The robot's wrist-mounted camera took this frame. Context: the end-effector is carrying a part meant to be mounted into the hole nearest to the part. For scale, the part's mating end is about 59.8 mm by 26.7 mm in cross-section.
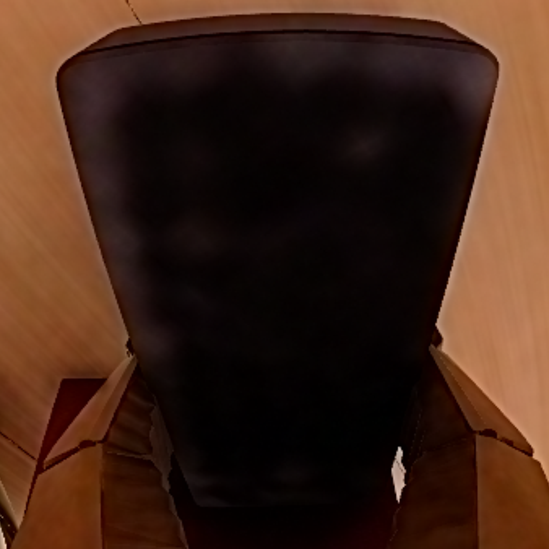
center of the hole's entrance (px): (182, 477)
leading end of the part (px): (288, 470)
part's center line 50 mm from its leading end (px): (283, 363)
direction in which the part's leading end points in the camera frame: [-0.04, 0.65, 0.76]
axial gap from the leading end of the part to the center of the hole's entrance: 4 mm
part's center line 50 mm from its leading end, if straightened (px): (295, 359)
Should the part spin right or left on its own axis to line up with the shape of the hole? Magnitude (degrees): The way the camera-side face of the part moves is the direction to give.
right, 1°
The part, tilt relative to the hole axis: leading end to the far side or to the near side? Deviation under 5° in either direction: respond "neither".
neither
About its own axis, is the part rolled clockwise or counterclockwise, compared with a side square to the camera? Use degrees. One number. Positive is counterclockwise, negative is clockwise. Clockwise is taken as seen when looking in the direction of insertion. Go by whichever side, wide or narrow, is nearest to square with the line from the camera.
-1
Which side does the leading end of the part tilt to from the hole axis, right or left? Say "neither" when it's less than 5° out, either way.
neither
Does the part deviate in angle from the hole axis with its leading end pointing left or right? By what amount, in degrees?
right, 4°
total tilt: 4°
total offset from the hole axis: 35 mm
